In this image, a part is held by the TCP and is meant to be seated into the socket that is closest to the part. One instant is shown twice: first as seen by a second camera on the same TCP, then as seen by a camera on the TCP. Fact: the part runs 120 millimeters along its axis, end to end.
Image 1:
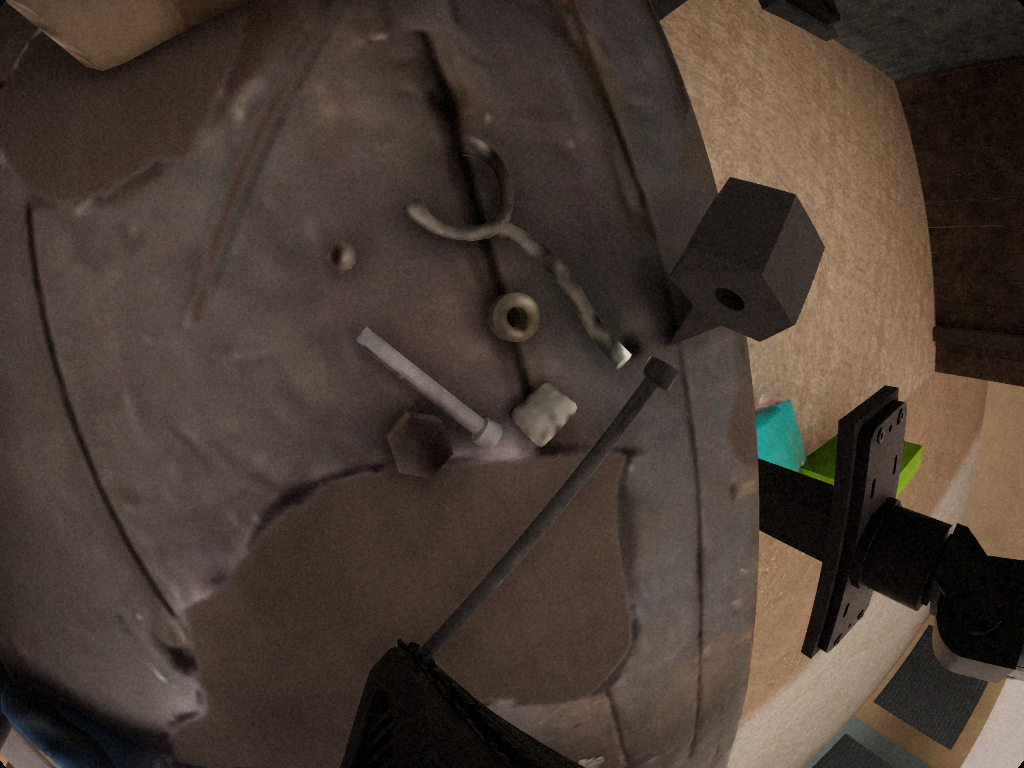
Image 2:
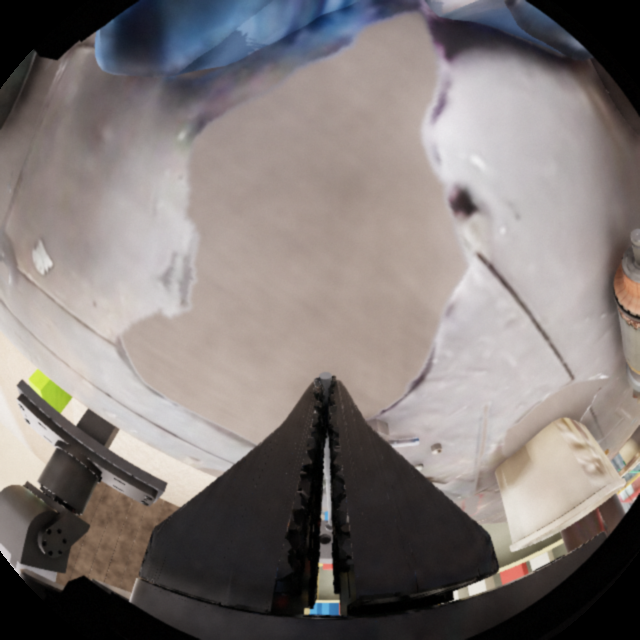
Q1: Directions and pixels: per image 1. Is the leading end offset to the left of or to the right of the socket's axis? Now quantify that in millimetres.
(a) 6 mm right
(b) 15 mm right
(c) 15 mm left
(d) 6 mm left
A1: d
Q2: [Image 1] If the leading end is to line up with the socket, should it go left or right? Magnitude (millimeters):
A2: 6 mm right
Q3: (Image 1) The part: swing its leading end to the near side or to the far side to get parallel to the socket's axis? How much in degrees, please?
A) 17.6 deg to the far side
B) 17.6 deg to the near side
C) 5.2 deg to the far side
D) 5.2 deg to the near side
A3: C
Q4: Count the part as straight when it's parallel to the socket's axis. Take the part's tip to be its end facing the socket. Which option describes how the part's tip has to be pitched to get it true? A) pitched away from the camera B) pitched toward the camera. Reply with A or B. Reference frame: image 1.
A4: A
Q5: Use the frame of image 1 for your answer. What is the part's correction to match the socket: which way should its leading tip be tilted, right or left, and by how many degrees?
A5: Left, 4.2 degrees
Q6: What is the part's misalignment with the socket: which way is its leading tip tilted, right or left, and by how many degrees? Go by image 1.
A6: Right, 4.2 degrees
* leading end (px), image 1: (665, 364)
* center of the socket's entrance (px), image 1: (729, 299)
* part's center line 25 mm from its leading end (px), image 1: (599, 454)
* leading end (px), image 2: (331, 527)
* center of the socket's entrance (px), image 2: (324, 539)
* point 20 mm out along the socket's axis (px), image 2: (323, 532)
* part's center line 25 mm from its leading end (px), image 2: (330, 511)
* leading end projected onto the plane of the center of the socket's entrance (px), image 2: (332, 535)
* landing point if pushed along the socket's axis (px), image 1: (709, 285)
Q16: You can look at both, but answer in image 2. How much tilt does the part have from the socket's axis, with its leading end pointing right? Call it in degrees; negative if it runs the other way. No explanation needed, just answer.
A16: -0.2
